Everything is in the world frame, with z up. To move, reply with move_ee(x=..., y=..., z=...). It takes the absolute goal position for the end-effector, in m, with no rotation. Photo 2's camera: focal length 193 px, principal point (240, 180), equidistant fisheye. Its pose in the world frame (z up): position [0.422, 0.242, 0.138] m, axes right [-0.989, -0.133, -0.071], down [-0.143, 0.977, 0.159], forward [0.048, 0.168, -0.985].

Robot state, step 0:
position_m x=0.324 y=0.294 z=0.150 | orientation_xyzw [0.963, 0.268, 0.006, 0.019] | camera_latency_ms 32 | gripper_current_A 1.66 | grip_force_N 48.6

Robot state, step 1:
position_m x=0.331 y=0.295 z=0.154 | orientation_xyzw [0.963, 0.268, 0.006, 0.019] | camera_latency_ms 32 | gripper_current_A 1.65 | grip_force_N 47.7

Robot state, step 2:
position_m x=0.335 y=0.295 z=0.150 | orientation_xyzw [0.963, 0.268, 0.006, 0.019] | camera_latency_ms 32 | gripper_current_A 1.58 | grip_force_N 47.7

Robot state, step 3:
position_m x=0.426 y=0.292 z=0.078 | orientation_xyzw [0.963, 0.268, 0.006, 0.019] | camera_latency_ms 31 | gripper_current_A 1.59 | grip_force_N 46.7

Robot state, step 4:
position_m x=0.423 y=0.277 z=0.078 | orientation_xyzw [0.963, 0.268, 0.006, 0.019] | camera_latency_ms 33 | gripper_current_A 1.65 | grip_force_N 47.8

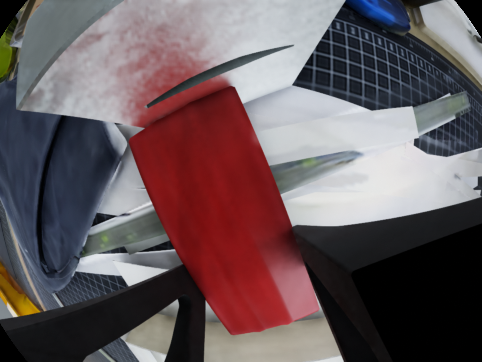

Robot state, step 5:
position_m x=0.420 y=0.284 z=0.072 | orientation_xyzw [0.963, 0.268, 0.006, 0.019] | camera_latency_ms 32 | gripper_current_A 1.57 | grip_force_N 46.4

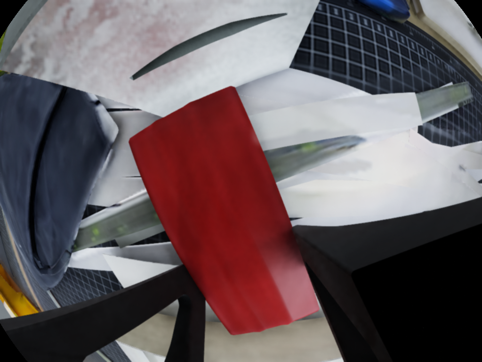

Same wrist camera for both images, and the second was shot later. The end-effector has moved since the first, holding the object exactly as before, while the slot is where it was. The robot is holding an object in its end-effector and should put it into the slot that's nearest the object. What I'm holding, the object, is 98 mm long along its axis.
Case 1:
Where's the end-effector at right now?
x=0.420 y=0.284 z=0.072
